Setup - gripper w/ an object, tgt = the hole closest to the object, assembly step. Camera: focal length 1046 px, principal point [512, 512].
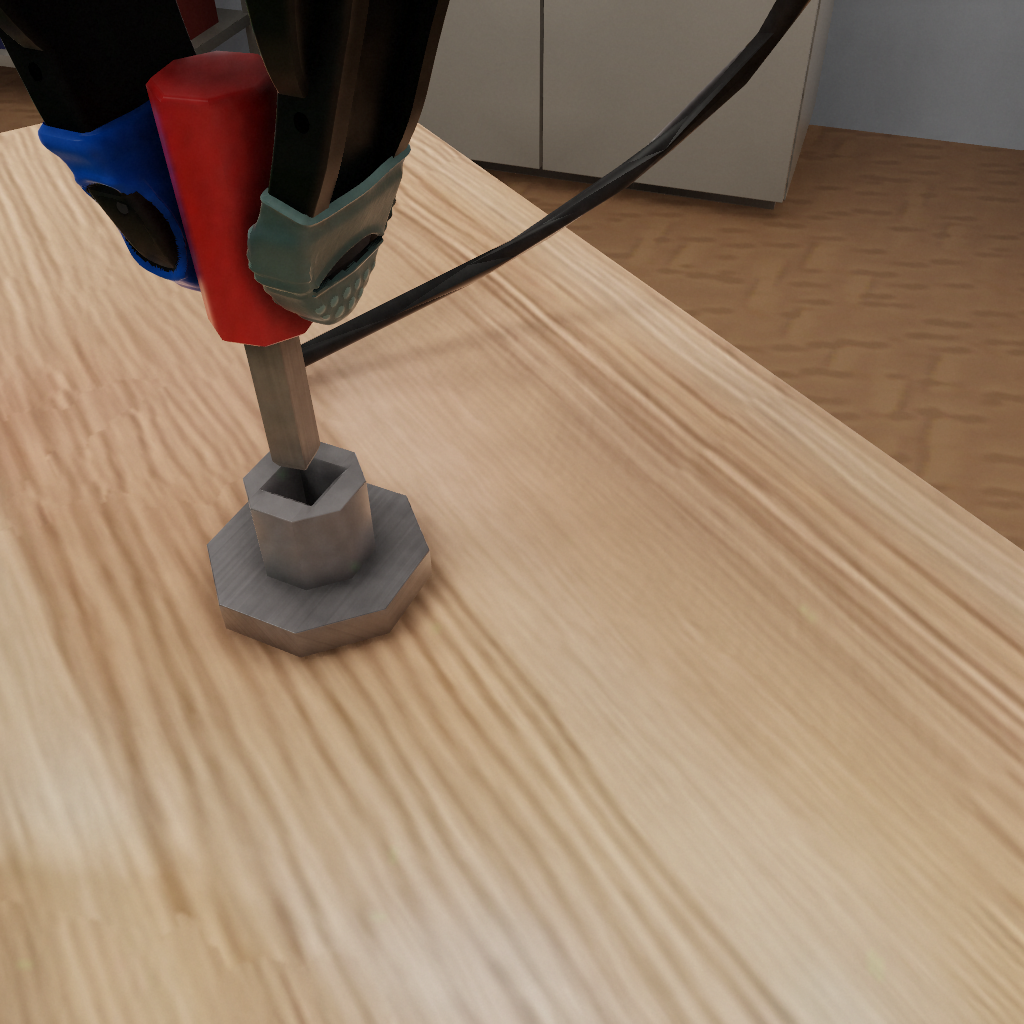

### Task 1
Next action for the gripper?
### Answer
Twist the object 10° clockwise, as seen from its top. Then push it straight in.
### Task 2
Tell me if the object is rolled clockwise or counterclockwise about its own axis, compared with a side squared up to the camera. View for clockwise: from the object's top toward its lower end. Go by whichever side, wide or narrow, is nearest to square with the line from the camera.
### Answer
clockwise
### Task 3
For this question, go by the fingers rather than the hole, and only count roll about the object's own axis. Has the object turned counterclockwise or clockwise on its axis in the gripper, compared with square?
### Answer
counterclockwise
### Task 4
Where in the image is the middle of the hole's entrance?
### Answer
[304, 478]
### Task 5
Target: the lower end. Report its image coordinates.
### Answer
[298, 459]
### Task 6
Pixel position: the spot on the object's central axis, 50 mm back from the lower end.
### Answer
[249, 238]
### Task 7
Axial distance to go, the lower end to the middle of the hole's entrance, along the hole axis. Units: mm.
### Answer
5.3 mm
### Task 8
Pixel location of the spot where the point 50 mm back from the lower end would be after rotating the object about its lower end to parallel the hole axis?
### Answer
[253, 237]
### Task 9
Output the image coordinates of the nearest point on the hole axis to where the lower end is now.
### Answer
[300, 459]
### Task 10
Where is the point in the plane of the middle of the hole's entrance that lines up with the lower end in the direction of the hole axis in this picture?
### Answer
[302, 478]
